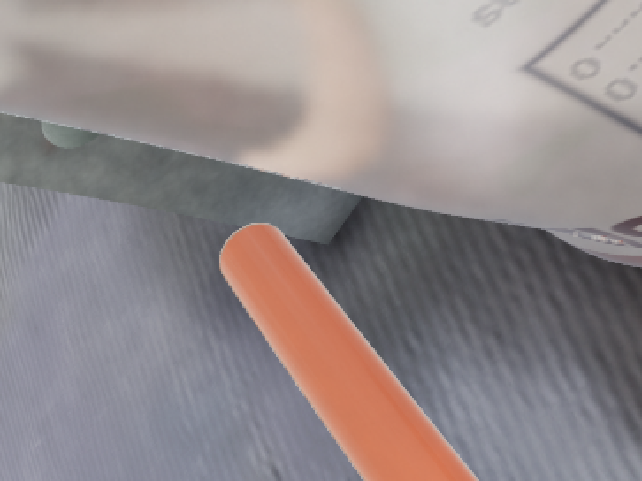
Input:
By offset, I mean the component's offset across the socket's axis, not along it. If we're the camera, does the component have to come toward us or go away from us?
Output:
toward us
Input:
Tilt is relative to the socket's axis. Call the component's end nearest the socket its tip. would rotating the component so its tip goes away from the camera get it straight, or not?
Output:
no
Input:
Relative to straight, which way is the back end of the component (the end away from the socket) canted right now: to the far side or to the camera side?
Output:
Camera side
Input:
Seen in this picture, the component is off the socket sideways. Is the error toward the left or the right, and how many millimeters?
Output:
Toward the right, 8 mm
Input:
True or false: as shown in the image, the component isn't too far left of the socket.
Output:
True
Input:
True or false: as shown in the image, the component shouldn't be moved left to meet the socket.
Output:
False
